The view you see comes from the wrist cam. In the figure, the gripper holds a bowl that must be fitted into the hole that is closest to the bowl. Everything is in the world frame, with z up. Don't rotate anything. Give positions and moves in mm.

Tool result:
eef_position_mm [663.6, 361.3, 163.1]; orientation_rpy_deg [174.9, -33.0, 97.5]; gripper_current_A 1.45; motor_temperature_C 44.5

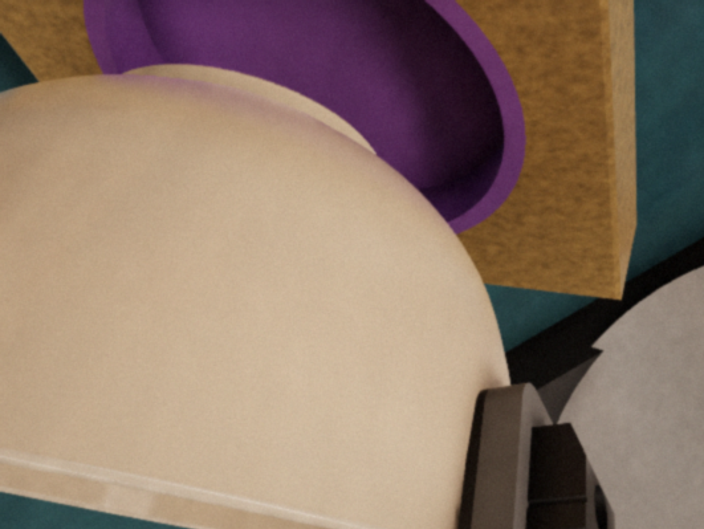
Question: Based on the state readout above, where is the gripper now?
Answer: [663.6, 361.3, 163.1]

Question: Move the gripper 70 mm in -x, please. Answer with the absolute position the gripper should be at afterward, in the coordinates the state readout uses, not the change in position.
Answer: [593.6, 361.3, 163.1]
